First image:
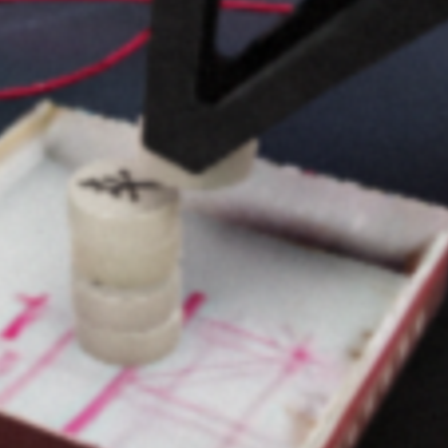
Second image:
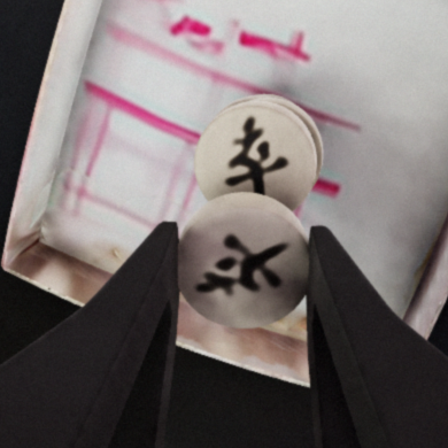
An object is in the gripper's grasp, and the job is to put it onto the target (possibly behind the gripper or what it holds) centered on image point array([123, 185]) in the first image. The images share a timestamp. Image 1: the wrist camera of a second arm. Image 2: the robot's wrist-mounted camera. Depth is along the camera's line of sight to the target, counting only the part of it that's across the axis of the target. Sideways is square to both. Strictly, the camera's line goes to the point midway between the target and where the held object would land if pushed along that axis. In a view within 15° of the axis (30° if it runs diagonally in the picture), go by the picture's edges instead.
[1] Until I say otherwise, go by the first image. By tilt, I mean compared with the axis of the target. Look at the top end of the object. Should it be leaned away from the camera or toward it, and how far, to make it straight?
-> Toward the camera, 6 degrees
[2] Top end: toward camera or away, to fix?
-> toward
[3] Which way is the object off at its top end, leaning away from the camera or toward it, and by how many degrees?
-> Away from the camera, 6°
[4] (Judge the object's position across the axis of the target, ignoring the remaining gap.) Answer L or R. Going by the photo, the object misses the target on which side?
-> R
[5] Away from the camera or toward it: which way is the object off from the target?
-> toward
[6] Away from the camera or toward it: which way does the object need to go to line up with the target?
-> away
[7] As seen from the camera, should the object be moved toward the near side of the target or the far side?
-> far
